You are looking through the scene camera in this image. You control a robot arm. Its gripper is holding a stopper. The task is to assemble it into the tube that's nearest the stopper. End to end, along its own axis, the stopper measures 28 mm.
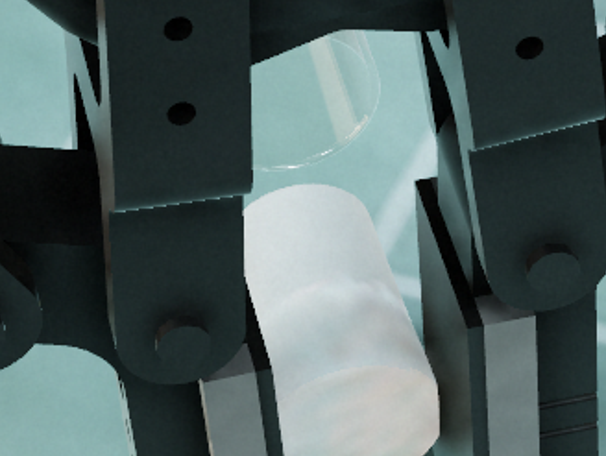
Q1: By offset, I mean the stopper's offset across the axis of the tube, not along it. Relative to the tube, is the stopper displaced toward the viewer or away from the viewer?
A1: Away from the viewer

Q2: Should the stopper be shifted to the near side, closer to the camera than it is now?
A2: Yes

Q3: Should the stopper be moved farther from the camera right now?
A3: No

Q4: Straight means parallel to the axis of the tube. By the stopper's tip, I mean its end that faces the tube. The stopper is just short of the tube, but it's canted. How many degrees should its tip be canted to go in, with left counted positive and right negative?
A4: +2°

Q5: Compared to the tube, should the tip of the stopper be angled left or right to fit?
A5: Left.

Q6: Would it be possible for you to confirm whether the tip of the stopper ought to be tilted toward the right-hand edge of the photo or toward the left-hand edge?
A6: It ought to be tilted toward the left-hand edge.

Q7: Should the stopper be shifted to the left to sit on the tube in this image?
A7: No

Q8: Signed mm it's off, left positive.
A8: 3.6 mm

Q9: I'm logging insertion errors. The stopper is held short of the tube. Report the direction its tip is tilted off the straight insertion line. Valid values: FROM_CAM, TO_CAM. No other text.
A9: TO_CAM

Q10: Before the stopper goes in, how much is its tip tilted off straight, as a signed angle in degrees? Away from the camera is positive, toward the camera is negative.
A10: -4°

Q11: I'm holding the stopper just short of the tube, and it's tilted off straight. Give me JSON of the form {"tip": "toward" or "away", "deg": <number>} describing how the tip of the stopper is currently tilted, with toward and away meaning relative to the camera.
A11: {"tip": "toward", "deg": 4}
